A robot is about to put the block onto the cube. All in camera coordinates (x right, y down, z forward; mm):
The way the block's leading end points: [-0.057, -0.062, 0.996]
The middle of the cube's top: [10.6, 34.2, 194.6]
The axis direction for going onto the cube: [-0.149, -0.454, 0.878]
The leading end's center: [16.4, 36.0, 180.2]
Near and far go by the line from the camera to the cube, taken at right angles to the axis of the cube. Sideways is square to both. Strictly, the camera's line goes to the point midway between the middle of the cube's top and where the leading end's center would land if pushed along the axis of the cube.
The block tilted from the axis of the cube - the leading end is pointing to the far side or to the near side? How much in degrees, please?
Far side, 24.1°
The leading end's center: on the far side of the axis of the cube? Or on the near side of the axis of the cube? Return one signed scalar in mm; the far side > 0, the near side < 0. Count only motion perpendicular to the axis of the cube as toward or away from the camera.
-3.7
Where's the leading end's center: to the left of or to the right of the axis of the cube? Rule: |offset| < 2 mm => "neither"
Right
